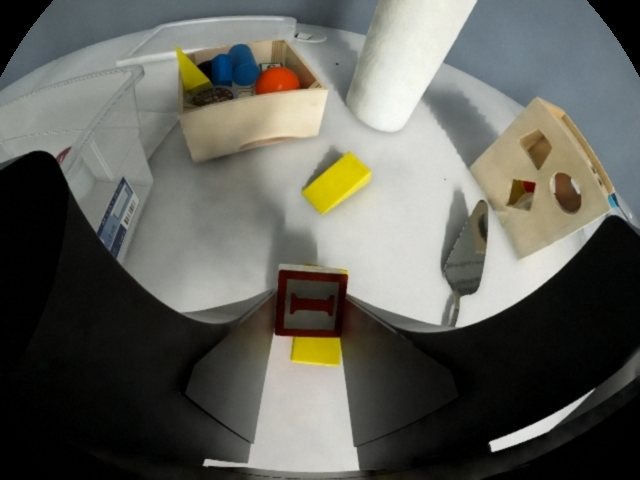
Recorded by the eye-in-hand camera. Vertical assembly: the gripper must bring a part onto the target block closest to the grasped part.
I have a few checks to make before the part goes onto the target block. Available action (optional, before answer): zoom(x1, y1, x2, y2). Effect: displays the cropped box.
zoom(170, 180, 410, 420)
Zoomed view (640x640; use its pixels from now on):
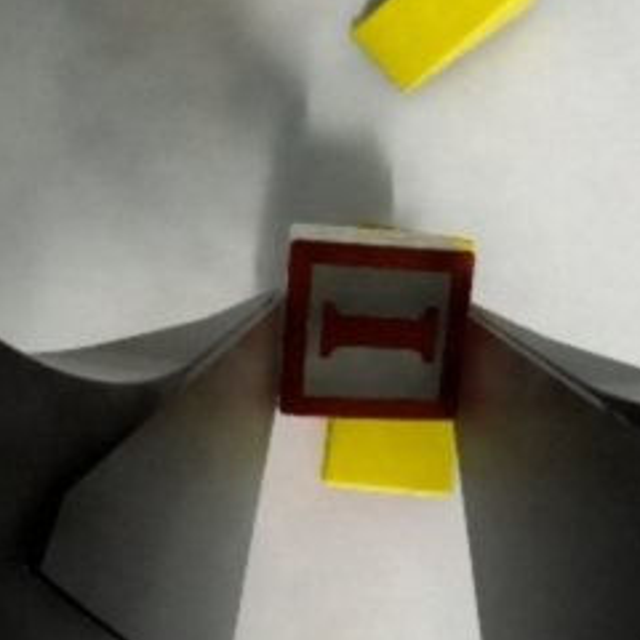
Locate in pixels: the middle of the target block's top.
(403, 358)
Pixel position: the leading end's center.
(358, 299)
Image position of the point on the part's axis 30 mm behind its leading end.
(376, 338)
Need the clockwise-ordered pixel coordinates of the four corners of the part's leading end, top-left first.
(290, 222), (437, 233), (423, 370), (280, 363)
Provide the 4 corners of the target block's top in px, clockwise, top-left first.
(355, 220), (476, 239), (454, 497), (321, 484)
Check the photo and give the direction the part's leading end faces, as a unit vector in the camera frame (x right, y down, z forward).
[-0.16, 0.00, 0.99]
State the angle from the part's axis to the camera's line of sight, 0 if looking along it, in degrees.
13.4 degrees
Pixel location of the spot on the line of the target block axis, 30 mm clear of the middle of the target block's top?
(434, 341)
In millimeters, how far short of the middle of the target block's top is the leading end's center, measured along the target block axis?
Can't tell exactly when looking along the axis: roughly 8 to 24 mm. A look from the side would settle it.
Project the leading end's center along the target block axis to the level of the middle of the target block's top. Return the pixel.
(352, 308)
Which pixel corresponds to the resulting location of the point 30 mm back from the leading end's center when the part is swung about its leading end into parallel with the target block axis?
(379, 265)
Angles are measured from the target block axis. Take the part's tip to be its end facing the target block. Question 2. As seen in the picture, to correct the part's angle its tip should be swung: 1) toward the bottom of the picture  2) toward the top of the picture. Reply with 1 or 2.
1
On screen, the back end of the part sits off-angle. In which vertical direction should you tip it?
Up
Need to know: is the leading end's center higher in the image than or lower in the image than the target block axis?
higher
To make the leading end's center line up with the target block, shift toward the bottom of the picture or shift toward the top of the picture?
down
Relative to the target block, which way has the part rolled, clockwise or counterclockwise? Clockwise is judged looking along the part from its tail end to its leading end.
counterclockwise
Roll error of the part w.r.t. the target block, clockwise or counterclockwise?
counterclockwise
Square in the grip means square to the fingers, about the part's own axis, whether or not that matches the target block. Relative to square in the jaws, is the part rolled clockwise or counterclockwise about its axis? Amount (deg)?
clockwise, 0.9 degrees
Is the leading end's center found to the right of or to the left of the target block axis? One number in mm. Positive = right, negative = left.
-11
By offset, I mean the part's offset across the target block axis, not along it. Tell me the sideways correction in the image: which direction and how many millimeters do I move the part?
Right, 11 mm
